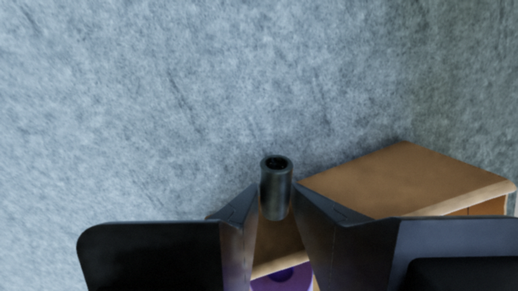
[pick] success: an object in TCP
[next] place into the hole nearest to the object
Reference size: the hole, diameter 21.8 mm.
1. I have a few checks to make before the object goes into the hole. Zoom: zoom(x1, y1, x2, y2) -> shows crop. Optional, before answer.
zoom(190, 61, 420, 291)
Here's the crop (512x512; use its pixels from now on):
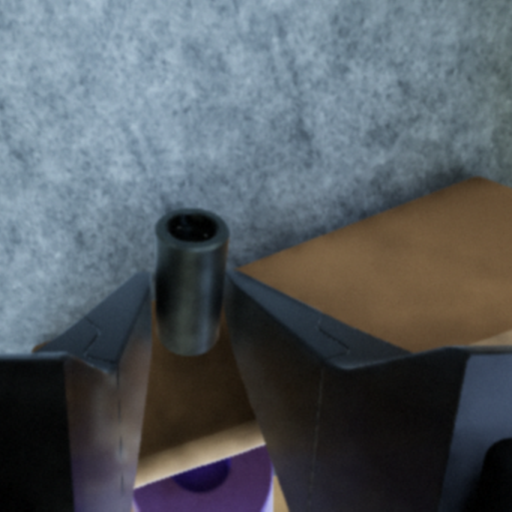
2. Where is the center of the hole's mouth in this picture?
(197, 456)
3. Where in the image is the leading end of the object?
(187, 330)
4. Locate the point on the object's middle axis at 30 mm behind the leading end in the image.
(191, 246)
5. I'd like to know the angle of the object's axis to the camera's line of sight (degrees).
41°
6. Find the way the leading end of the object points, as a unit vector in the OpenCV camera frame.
[0.01, 0.88, 0.48]
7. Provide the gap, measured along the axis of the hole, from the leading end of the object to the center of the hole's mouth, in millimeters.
53 mm
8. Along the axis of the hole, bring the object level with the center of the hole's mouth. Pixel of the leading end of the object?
(199, 457)
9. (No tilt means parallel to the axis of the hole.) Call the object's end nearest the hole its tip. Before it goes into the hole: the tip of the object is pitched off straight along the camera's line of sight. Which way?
Away from the lens
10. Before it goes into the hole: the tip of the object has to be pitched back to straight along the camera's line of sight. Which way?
Toward the lens
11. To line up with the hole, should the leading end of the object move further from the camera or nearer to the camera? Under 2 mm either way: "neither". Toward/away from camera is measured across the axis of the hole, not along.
neither
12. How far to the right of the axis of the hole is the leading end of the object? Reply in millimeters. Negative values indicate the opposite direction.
1
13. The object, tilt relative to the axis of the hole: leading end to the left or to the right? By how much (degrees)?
Left, 6°
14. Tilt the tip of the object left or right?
Right
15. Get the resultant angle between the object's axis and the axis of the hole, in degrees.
10°
